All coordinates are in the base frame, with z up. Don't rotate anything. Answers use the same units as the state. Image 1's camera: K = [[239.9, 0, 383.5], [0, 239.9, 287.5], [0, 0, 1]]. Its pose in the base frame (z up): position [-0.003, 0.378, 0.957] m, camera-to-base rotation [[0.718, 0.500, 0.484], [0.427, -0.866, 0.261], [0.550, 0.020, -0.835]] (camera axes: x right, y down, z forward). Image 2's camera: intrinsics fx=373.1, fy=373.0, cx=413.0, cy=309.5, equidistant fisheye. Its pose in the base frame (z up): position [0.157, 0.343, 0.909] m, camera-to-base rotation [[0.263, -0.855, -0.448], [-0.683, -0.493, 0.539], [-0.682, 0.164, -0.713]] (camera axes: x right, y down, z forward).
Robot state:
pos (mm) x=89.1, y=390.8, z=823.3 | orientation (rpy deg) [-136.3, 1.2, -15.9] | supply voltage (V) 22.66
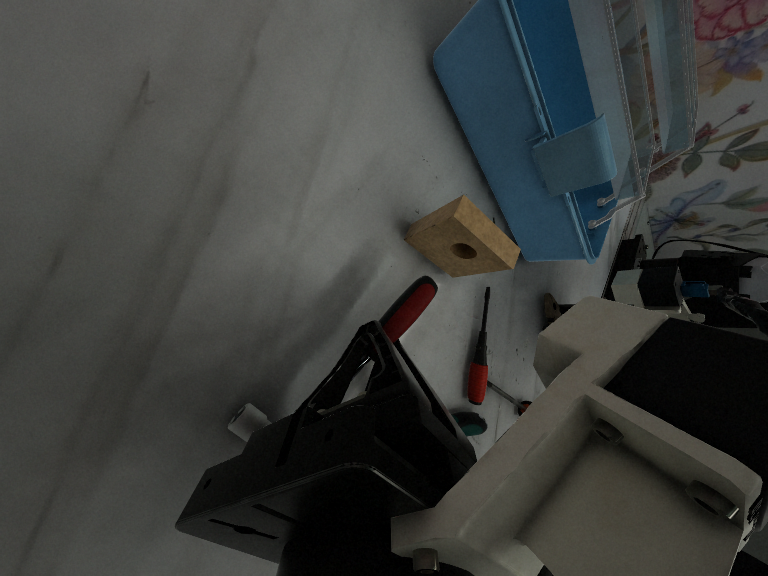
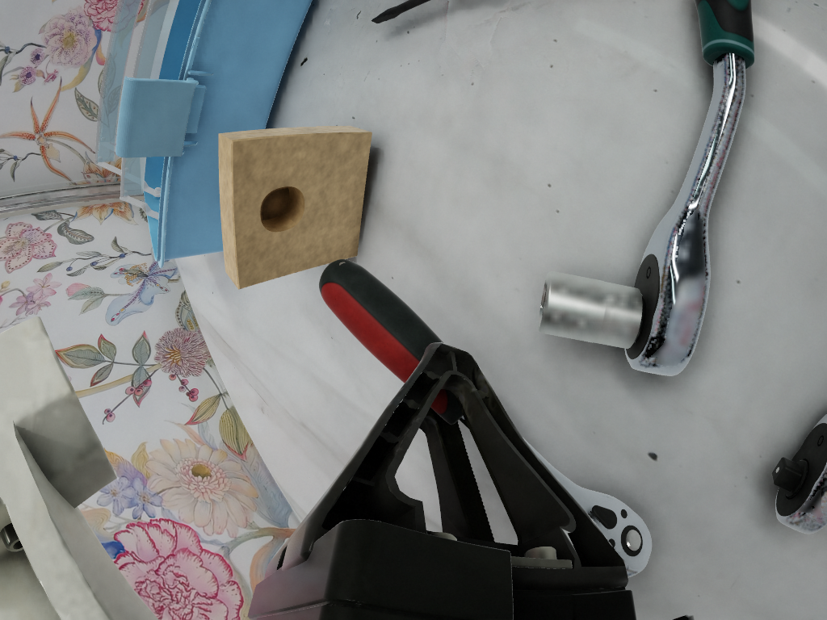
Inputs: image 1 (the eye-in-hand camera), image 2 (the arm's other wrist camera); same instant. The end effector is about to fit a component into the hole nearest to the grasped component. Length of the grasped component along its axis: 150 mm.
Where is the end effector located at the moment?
x=89.1, y=390.8, z=823.3
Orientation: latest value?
[-136.3, 1.2, -15.9]
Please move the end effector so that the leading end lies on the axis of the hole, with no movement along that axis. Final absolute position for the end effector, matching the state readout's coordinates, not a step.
x=101.1, y=390.6, z=827.9
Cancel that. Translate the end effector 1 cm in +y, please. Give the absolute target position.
x=89.1, y=400.8, z=823.3
